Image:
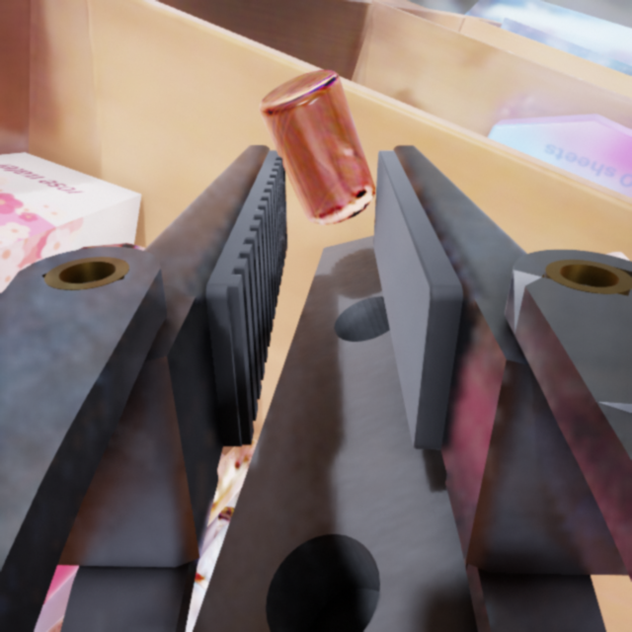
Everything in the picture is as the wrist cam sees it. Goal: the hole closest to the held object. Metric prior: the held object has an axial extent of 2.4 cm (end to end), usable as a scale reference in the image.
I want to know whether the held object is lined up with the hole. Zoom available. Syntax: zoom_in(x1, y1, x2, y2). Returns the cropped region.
zoom_in(190, 10, 560, 380)
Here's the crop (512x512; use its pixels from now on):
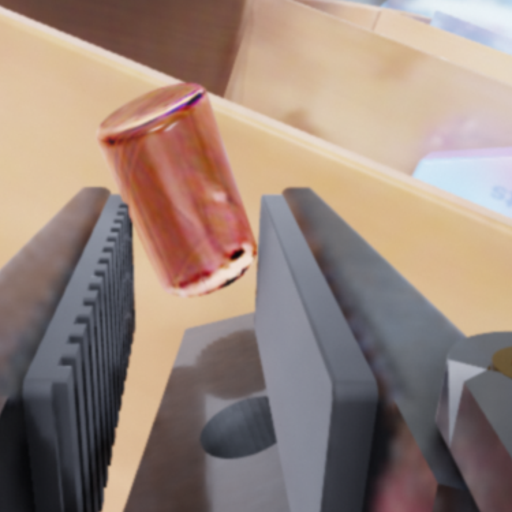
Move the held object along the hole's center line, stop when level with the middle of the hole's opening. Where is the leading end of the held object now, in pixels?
(259, 409)
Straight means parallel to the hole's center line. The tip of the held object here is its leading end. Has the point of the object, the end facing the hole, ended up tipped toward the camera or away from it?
Away from it
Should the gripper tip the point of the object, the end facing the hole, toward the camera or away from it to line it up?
Toward the camera
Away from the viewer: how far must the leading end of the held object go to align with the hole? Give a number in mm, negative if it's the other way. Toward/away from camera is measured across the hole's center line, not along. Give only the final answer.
-4
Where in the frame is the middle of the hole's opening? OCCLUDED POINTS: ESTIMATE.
(246, 426)
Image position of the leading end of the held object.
(209, 268)
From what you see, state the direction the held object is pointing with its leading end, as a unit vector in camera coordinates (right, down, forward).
[0.35, 0.71, 0.61]
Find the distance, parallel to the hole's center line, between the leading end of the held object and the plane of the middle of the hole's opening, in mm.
26 mm
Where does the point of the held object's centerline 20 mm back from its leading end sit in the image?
(160, 141)
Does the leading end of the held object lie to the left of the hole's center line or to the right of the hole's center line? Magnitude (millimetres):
right, 3 mm
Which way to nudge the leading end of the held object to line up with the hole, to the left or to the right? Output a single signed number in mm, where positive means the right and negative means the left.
-3
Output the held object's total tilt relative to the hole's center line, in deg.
8°
